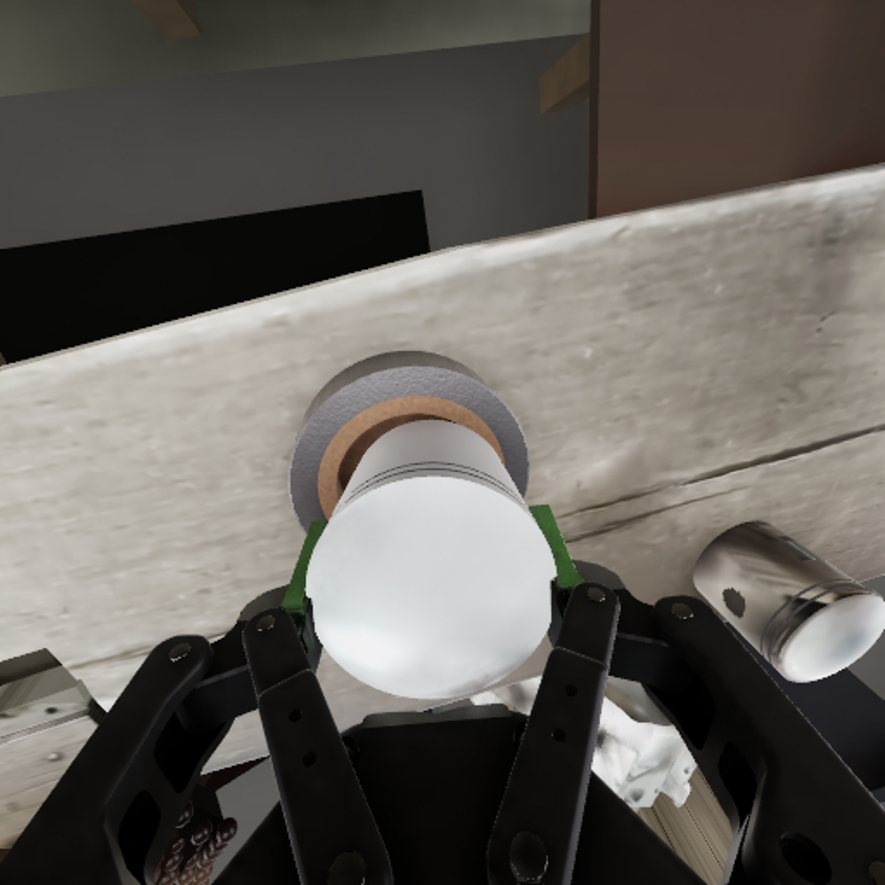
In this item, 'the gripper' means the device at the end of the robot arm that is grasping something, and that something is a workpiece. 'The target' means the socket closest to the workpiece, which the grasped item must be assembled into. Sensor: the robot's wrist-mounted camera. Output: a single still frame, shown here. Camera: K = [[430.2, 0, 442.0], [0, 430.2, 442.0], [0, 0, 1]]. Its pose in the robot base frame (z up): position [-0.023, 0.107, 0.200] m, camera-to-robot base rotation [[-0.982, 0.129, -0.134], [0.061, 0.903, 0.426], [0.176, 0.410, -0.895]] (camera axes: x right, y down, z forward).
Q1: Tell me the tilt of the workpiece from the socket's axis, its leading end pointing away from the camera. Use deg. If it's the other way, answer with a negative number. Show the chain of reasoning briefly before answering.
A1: If it were straight, the workpiece would be seen about 33° from end-on
It's seen about 22° from end-on
Its tail end leans 33 - 22 = 11° toward the camera, so its leading end points away from the camera
Answer: +11

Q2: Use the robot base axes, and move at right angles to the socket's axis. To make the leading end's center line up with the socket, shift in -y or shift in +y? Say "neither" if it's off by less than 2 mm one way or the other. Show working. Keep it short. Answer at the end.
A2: Move right ≈ -5.7 mm, along [-0.99, -0.14, 0.00]
Move away from the camera ≈ -1.8 mm, along [-0.14, 0.99, 0.00]
y: -5.7 × -0.14 + -1.8 × 0.99 = -1.0 mm
Answer: neither

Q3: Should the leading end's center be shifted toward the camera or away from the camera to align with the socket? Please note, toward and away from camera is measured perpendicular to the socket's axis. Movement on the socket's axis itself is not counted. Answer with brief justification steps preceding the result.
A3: Leading end at (431, 496), socket at (414, 485)
Gap along the axis ≈ 9.9 mm
Pushed straight in, it lands at (427, 485)
Its miss has a component of 3.4 px away from the camera
Scale that way ≈ 1.87 px/mm
Offset = 3.4 / 1.87 = 1.8 mm
Answer: toward

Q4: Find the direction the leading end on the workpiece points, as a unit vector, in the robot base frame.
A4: [-0.13, 0.19, -0.97]

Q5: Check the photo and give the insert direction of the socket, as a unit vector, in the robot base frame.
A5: [0.00, 0.00, -1.00]

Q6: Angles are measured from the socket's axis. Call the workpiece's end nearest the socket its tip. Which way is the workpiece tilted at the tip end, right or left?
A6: Right

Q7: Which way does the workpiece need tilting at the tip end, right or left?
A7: Left

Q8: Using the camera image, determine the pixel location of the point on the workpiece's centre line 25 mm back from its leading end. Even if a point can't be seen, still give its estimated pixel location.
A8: (431, 520)

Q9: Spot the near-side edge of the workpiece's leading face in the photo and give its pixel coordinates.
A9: (413, 421)

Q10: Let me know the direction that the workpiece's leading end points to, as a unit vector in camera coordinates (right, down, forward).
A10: [-0.03, -0.25, 0.97]

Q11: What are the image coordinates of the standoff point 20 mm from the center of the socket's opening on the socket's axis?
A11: (420, 509)

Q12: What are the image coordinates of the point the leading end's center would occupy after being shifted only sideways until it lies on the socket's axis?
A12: (417, 496)
